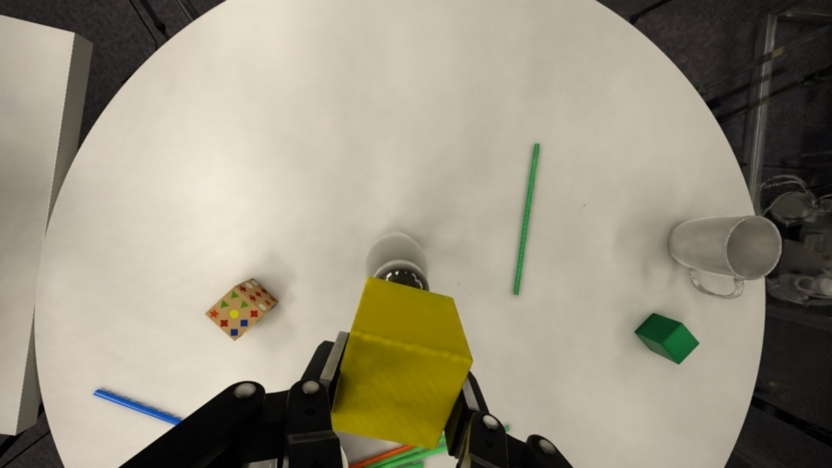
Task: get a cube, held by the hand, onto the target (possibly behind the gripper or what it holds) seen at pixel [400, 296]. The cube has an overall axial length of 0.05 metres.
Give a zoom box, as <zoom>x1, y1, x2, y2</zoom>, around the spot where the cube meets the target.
<zoom>300, 220, 500, 420</zoom>
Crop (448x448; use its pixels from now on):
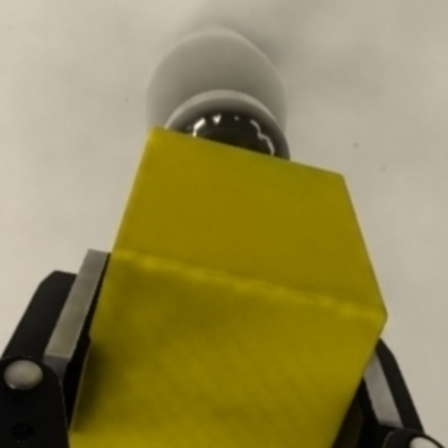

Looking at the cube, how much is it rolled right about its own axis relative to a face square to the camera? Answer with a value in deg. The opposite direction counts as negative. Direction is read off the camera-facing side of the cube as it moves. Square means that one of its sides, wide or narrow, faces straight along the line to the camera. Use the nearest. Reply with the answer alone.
14

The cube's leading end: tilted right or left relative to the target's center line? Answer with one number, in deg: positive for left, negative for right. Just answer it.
-5

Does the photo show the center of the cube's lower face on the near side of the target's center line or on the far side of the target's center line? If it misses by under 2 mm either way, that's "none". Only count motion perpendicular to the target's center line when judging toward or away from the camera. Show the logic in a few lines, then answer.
Leading end at (223, 231), target at (224, 172)
Gap along the axis ≈ 30.1 mm
Pushed straight on, it lands at (219, 195)
Its miss has a component of 21.5 px to the far side
Scale that way ≈ 3.23 px/mm
Offset = 21.5 / 3.23 = 6.7 mm
Final answer: far side

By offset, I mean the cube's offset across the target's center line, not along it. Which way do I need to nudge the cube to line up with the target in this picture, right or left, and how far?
Right, 2.3 mm

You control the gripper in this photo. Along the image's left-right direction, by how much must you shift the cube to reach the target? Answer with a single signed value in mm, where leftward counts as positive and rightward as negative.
-2.3 mm

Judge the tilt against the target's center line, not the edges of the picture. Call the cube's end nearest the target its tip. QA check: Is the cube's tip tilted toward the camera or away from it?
The tip is tilted 13° toward the camera.

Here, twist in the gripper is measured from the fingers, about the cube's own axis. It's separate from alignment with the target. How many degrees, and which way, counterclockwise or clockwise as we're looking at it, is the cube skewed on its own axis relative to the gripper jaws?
2 degrees clockwise

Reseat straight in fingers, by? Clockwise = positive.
-2°
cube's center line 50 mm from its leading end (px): (215, 394)
